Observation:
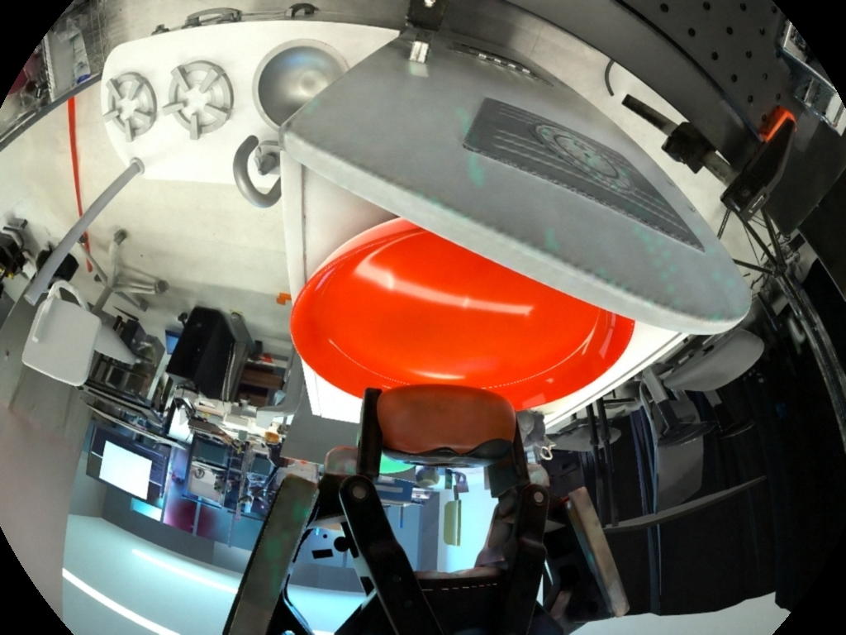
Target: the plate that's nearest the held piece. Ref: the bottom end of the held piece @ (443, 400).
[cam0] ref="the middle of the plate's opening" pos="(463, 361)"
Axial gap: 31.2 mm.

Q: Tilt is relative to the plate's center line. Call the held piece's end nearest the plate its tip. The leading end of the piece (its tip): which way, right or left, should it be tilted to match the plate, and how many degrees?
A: Left, 2.5°
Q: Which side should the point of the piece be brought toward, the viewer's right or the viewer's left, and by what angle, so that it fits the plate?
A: The viewer's left, 2.5°
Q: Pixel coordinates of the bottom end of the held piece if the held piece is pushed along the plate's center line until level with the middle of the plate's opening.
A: (444, 338)
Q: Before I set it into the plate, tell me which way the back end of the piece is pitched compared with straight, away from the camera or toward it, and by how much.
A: Away from the camera by 7.6°
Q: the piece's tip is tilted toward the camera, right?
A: yes
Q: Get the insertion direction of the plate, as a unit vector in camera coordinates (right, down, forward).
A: [0.04, -0.81, 0.59]
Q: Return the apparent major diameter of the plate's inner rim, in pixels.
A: 336
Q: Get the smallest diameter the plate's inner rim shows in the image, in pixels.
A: 187
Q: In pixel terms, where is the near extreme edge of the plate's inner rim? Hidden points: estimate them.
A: (466, 225)
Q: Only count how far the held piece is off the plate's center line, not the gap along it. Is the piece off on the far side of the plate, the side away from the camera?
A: No
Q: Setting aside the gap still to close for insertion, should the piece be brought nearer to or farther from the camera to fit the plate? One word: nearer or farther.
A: farther
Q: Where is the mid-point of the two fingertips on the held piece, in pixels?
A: (438, 402)
